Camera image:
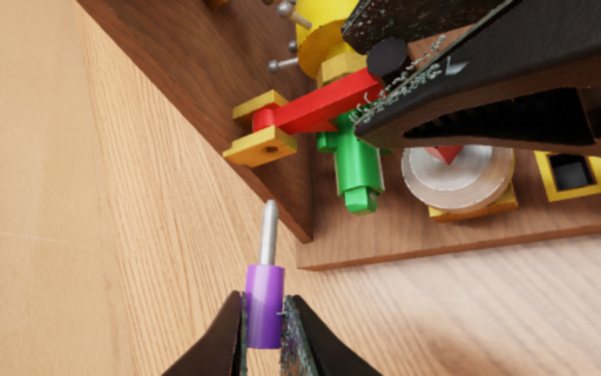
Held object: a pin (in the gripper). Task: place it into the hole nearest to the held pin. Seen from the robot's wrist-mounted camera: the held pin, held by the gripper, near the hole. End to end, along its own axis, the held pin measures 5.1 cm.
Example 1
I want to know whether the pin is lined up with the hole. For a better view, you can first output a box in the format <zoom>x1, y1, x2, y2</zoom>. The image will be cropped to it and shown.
<zoom>150, 60, 350, 260</zoom>
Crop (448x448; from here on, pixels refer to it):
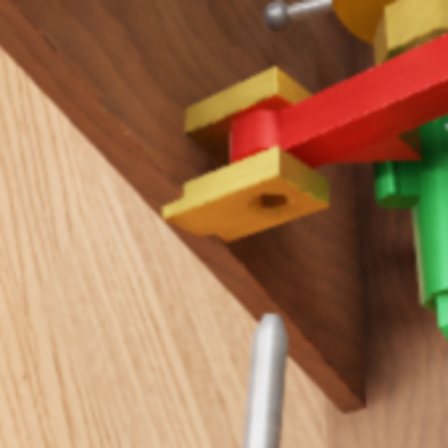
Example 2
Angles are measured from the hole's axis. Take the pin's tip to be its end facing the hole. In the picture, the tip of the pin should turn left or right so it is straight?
left
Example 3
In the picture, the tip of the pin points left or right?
right
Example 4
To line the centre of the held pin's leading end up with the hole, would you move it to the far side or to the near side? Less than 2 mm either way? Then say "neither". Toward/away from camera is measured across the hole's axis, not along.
far side
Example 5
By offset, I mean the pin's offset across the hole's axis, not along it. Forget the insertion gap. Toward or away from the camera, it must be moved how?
Away from the camera
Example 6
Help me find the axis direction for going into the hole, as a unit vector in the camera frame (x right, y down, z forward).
[-0.05, -0.93, 0.36]
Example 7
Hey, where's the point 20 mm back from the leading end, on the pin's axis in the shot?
(262, 434)
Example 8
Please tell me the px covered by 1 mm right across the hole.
5.4
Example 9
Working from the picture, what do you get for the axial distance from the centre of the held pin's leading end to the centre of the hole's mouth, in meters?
0.0237 m
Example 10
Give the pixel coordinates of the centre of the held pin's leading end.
(272, 315)
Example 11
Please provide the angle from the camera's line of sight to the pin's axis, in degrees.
71°
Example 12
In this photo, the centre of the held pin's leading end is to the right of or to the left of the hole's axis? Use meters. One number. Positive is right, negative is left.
-0.0001
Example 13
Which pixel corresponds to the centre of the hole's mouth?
(270, 204)
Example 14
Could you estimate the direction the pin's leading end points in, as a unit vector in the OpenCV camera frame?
[0.05, -0.93, 0.36]
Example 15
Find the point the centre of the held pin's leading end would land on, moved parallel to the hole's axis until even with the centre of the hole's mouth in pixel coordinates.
(269, 189)
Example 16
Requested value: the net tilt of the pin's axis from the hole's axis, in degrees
6°
